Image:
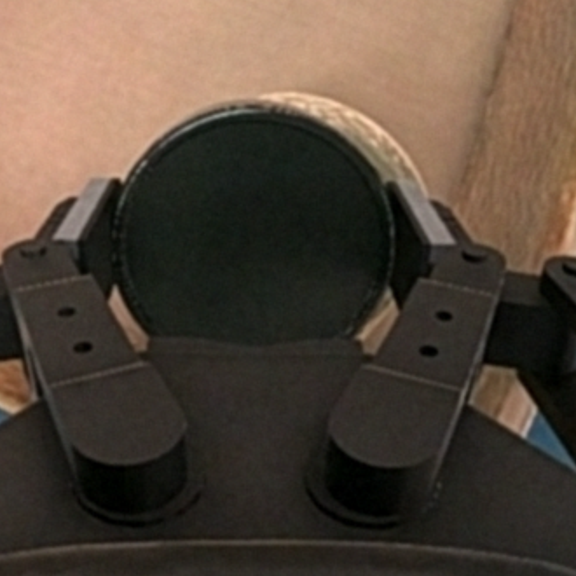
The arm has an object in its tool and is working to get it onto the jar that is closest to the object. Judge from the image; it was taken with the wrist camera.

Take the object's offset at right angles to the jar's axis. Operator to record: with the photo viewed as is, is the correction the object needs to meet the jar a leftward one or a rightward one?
Rightward

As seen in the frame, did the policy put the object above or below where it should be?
Below

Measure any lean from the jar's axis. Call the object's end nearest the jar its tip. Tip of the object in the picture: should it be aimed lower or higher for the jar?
lower

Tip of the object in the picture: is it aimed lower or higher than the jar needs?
higher
